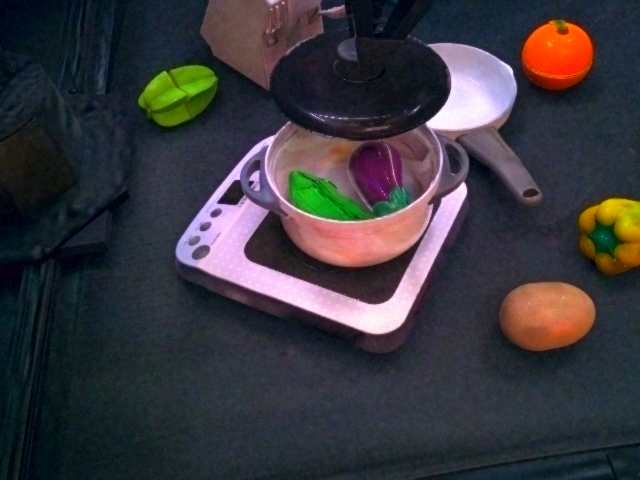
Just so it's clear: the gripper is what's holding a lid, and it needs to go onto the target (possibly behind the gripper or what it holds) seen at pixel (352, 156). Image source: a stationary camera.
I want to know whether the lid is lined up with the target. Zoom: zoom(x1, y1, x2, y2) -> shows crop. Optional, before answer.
zoom(220, 0, 510, 290)
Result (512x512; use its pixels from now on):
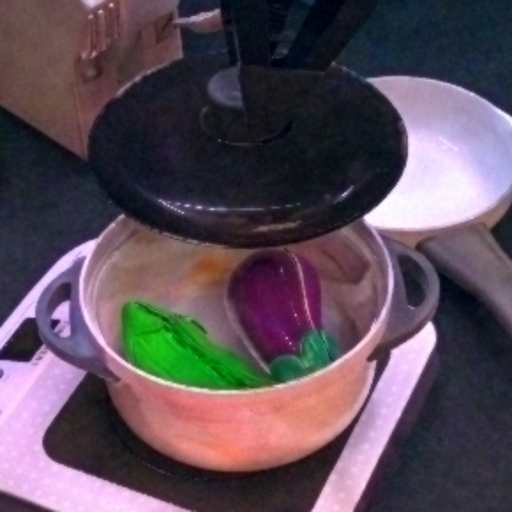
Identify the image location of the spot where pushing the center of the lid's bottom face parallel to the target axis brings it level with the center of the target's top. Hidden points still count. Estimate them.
(249, 223)
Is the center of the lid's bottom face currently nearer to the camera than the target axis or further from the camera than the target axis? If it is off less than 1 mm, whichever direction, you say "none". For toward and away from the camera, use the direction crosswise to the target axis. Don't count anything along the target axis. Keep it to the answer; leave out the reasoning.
further
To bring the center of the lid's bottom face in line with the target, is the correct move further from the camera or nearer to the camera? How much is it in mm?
29.1 mm nearer
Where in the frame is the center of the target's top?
(234, 275)
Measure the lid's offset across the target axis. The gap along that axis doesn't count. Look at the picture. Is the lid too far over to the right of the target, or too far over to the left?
right
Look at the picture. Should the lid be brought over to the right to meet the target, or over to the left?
left
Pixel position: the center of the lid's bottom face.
(246, 147)
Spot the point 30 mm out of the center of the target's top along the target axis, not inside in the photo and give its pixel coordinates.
(231, 212)
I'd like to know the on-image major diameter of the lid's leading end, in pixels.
316
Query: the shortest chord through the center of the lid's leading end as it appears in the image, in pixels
188
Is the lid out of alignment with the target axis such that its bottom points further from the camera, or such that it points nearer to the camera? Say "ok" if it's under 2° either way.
ok
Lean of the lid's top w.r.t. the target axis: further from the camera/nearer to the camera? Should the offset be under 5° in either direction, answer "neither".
neither
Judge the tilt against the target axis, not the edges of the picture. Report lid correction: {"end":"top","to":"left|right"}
{"end":"top","to":"left"}
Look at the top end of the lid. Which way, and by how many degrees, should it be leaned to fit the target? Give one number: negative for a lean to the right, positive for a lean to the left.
+2°
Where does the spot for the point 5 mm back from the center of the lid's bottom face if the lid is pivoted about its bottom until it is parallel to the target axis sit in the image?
(245, 135)
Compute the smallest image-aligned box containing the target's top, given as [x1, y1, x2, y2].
[80, 177, 393, 392]
